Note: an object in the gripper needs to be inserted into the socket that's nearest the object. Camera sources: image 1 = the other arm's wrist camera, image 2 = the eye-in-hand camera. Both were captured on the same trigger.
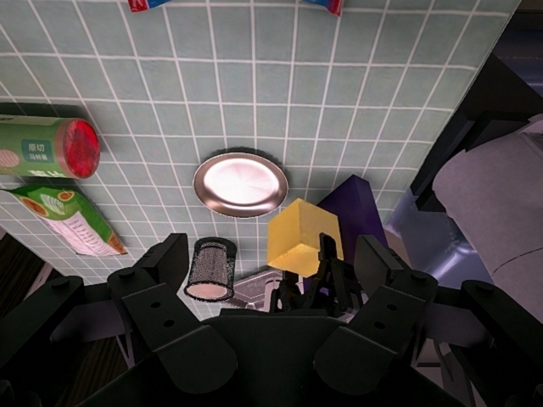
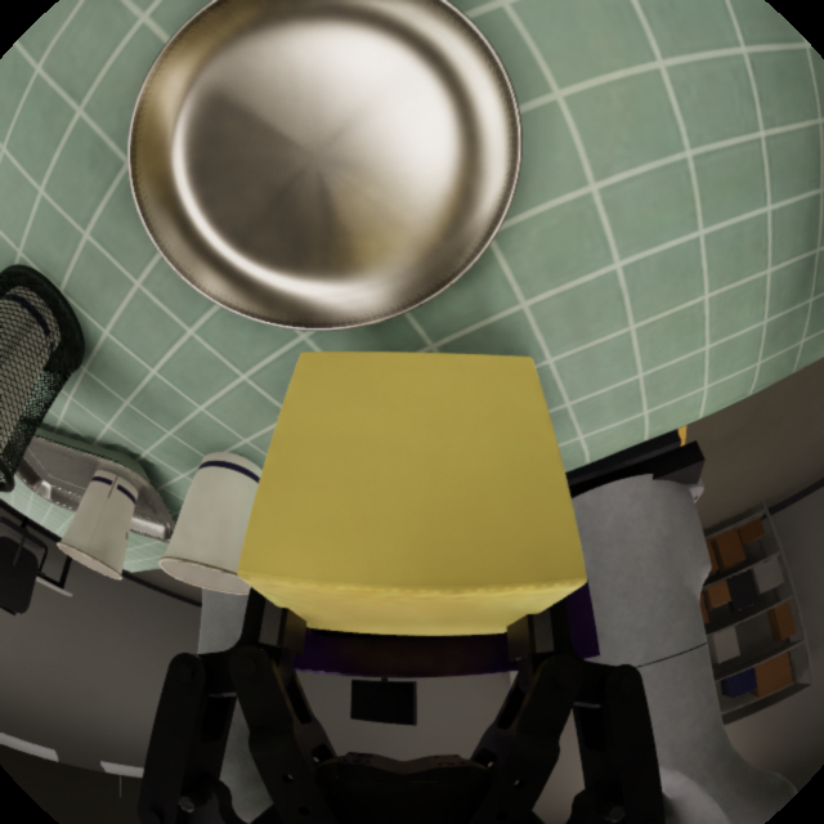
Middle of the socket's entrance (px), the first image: [325, 249]
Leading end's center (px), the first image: [321, 247]
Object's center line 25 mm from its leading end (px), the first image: [308, 241]
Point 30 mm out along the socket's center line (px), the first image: [308, 244]
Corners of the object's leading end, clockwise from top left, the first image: [303, 237], [337, 215], [344, 260], [306, 278]
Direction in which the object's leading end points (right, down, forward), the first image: [0.81, 0.37, 0.45]
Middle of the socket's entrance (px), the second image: [401, 556]
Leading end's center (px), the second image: [408, 550]
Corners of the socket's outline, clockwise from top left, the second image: [324, 485], [481, 482], [497, 634], [308, 634]
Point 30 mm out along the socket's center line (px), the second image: [396, 528]
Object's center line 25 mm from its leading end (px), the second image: [410, 524]
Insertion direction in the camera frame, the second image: [0.04, 0.66, 0.75]
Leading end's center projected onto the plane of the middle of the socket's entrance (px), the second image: [409, 557]
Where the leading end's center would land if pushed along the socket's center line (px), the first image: [327, 249]
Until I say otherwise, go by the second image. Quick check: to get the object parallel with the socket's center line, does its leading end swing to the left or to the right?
Right
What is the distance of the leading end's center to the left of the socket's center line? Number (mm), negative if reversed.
-3
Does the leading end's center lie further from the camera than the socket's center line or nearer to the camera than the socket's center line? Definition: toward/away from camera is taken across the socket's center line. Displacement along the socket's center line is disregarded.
Nearer
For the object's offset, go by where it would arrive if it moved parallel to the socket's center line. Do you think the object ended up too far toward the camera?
Yes
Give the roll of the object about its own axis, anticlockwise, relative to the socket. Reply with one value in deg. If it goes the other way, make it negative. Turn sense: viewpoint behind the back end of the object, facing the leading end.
-1.6
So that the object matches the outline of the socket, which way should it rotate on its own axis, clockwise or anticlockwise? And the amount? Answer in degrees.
1.6° anticlockwise
